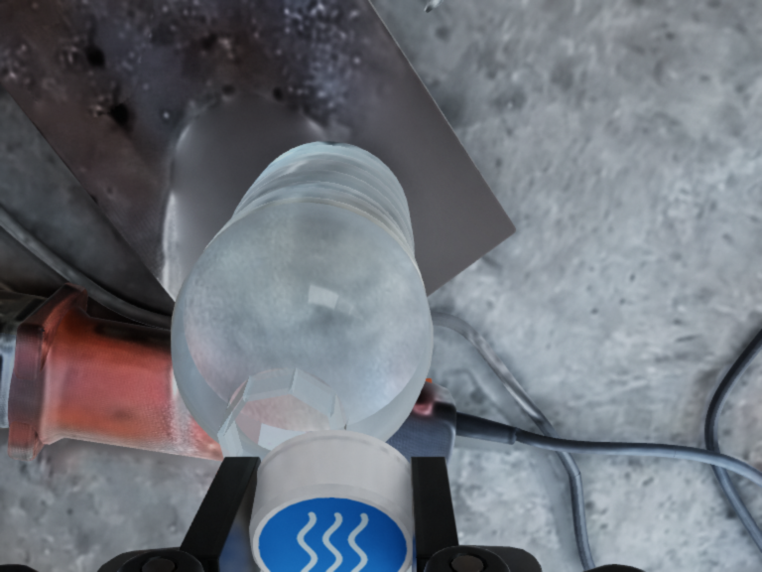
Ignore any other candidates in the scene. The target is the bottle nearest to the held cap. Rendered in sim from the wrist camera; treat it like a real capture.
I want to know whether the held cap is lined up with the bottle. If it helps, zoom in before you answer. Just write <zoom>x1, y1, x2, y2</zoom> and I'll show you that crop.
<zoom>60, 132, 500, 572</zoom>
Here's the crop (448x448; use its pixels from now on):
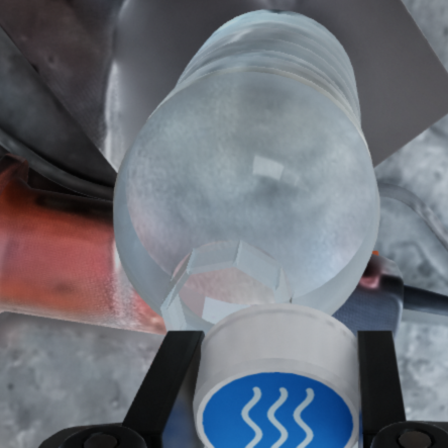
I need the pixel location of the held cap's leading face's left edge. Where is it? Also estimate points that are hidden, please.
(197, 355)
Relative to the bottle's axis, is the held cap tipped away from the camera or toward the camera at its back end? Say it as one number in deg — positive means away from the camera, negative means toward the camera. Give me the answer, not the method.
15
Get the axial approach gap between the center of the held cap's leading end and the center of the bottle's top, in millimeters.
11 mm
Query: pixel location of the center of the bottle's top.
(225, 319)
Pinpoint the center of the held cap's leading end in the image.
(281, 365)
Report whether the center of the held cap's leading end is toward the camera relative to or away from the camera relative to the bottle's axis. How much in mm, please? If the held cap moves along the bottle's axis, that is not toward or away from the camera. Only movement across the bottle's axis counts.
away, 2 mm
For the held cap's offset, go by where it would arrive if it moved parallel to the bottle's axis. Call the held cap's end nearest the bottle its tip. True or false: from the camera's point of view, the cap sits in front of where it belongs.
False
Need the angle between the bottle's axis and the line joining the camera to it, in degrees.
29 degrees
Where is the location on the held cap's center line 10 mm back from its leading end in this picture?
(278, 406)
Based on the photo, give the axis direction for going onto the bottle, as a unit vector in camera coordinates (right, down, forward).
[-0.01, -0.30, 0.95]
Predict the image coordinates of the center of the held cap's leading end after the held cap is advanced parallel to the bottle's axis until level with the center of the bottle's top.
(284, 334)
